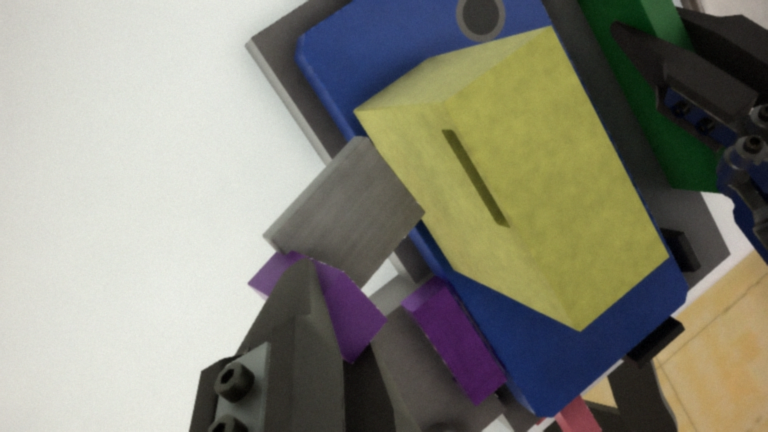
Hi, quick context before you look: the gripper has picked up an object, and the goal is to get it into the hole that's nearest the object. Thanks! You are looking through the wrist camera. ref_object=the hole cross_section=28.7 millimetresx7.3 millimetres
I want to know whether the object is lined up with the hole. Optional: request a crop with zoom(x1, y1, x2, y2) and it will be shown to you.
zoom(190, 0, 600, 410)
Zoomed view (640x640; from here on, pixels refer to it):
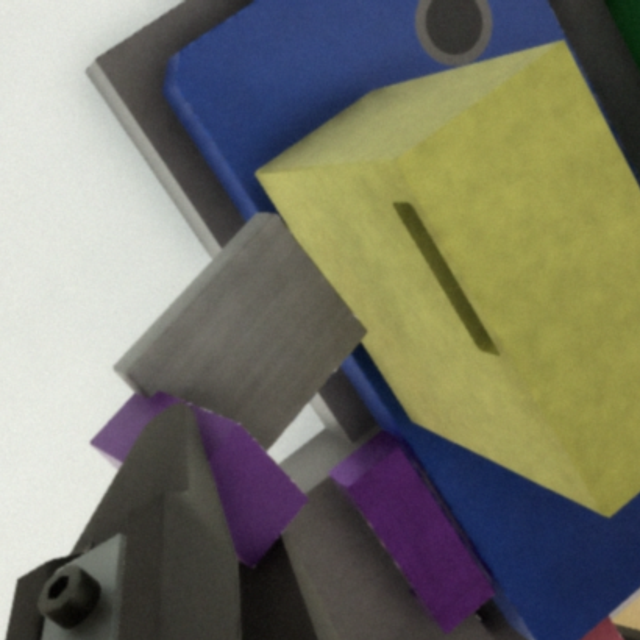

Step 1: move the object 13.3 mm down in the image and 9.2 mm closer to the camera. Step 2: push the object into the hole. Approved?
No. Swing the object's rear end 11.9° up in the image and 6.7° farther from the camera, pivoting on its leading end. Turn it 9.7° counterclockwise, as seen from its rear end. Then make that move, and push it straight in.

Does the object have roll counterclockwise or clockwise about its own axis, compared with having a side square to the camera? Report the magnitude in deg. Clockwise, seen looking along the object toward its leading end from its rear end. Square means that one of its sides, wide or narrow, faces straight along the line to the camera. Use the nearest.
Clockwise, 27.7°
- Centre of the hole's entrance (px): [446, 279]
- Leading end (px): [315, 272]
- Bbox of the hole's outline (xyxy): [390, 202, 501, 357]
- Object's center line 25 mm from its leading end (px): [214, 386]
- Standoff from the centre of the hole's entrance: 13.9 mm
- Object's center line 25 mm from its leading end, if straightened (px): [189, 363]
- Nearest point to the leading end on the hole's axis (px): [376, 332]
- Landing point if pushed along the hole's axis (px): [382, 223]
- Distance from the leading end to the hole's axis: 16.1 mm
